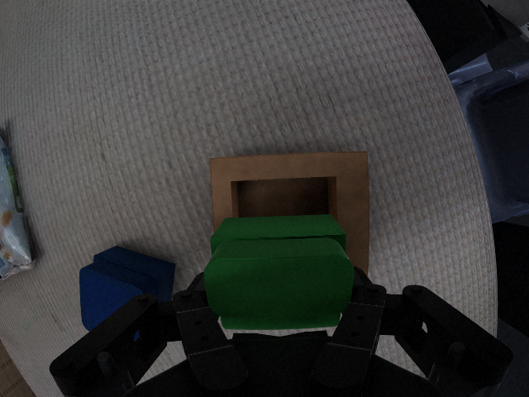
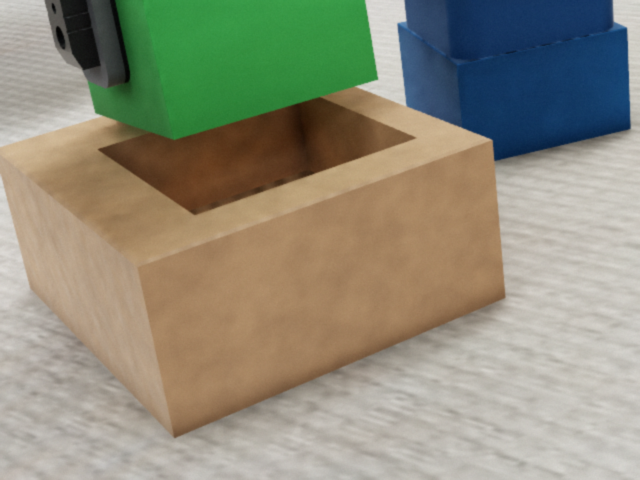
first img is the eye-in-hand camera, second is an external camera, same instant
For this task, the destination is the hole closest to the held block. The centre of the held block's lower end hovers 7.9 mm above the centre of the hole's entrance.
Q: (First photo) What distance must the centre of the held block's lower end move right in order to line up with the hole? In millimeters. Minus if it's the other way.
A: 4.2
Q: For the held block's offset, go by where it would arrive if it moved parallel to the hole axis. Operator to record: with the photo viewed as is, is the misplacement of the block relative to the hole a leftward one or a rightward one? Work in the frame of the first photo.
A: Leftward
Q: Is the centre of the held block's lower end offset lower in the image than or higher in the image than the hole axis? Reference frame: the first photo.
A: Lower
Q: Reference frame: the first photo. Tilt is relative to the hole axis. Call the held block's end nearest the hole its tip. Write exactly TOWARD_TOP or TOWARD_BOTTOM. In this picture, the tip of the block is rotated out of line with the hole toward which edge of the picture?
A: TOWARD_TOP
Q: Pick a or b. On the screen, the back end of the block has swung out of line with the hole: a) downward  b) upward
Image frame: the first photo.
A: a
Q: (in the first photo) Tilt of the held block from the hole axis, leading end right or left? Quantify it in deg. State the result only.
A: Right, 1 degree
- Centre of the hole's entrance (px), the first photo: (286, 231)
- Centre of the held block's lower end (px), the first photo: (279, 265)
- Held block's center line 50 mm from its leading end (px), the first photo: (279, 311)
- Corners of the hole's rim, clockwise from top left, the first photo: (230, 181), (336, 176), (337, 276), (237, 282)
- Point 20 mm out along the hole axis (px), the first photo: (287, 238)
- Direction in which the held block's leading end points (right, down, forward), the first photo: [0.05, -0.19, 0.98]
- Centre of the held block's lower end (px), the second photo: (231, 96)
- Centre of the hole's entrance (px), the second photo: (251, 143)
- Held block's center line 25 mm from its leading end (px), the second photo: (213, 11)
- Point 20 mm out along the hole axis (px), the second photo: (239, 75)
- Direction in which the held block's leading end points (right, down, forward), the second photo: [0.18, 0.93, 0.31]
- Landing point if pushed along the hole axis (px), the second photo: (235, 122)
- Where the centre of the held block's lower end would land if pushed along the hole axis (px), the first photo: (279, 261)
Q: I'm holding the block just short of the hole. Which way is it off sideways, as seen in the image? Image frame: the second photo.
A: Left.
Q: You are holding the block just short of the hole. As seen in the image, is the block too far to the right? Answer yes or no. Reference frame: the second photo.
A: No
